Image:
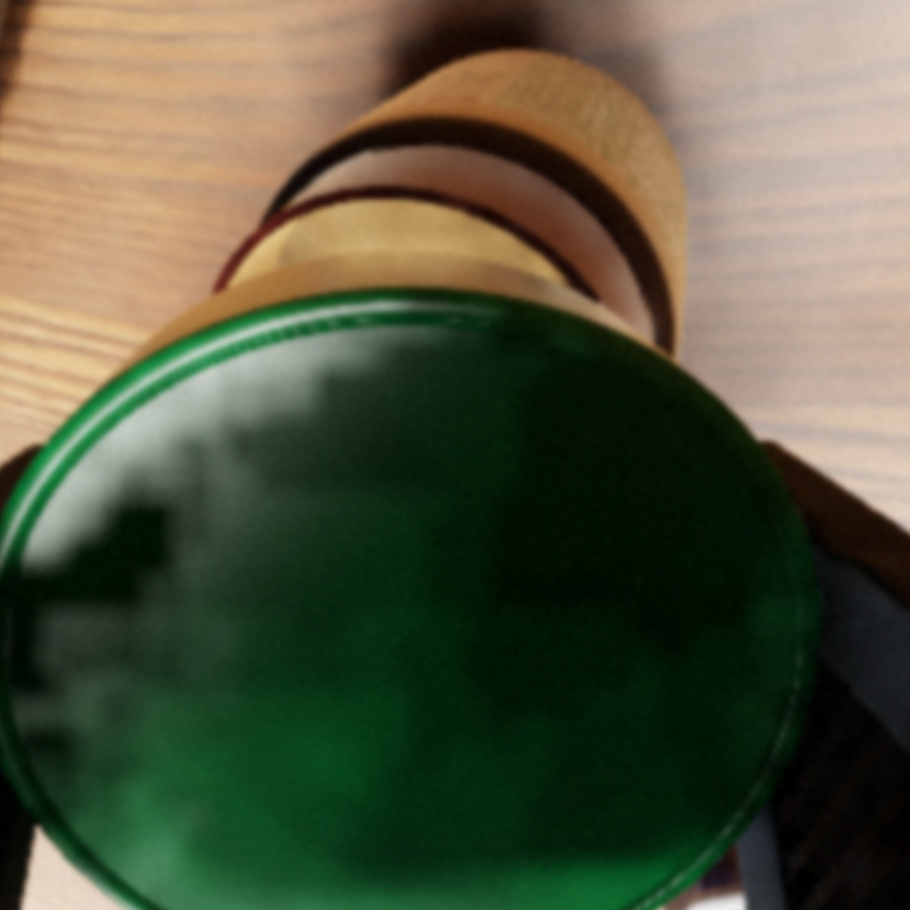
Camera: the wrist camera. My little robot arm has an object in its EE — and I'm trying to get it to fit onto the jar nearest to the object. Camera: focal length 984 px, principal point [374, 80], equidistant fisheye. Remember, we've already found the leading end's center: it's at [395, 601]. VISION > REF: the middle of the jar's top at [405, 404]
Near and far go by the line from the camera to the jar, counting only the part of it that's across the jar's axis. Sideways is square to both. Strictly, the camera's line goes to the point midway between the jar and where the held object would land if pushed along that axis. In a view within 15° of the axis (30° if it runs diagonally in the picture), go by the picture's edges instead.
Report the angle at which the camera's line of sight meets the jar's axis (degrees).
35°
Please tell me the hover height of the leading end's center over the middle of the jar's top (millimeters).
38 mm
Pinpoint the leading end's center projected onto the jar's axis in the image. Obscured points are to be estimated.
[289, 584]
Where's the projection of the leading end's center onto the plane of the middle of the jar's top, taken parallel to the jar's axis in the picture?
[488, 409]
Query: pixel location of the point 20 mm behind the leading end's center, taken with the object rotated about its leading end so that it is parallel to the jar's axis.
[316, 752]
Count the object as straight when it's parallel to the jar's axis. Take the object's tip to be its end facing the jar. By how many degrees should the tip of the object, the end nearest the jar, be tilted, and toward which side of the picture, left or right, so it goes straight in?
11° to the right
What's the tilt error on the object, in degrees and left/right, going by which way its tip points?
11° left
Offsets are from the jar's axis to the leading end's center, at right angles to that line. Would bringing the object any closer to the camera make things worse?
Yes
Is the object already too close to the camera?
Yes
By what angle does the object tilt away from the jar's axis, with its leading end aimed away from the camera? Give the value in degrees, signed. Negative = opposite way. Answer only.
22
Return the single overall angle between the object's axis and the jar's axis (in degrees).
25°
